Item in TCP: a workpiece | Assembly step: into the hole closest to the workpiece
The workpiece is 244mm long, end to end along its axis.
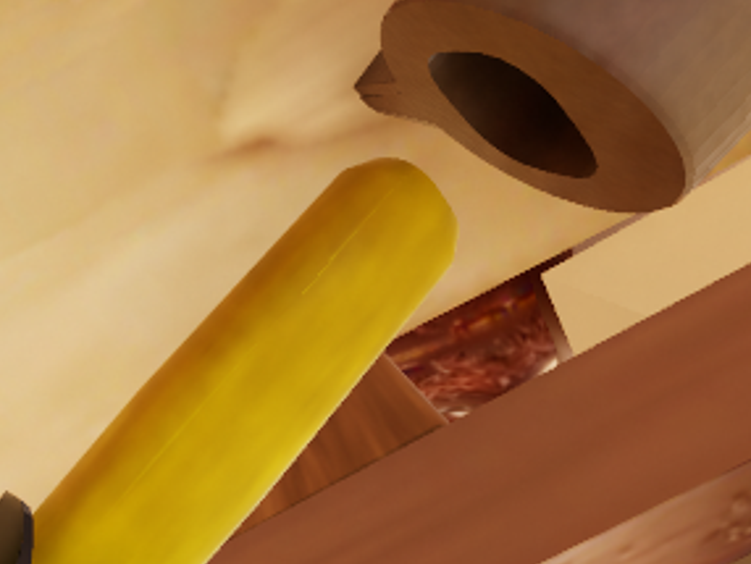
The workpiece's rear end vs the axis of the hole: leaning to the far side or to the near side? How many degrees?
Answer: 15 deg to the near side
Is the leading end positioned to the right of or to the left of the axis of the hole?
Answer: Left
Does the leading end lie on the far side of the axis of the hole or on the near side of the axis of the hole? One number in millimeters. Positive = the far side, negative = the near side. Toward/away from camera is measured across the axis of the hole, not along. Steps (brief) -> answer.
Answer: Leading end at (418, 193), hole at (508, 117)
Gap along the axis ≈ 12.9 mm
Pushed straight in, it lands at (473, 126)
Its miss has a component of 26.8 px to the far side
Scale that way ≈ 2.62 px/mm
Offset = 26.8 / 2.62 = 10.2 mm
So: +10.2
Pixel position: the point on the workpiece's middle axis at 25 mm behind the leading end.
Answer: (317, 308)
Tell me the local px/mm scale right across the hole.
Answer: 7.6
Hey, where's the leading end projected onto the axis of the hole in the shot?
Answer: (443, 194)
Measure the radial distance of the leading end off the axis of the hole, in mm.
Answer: 10.7
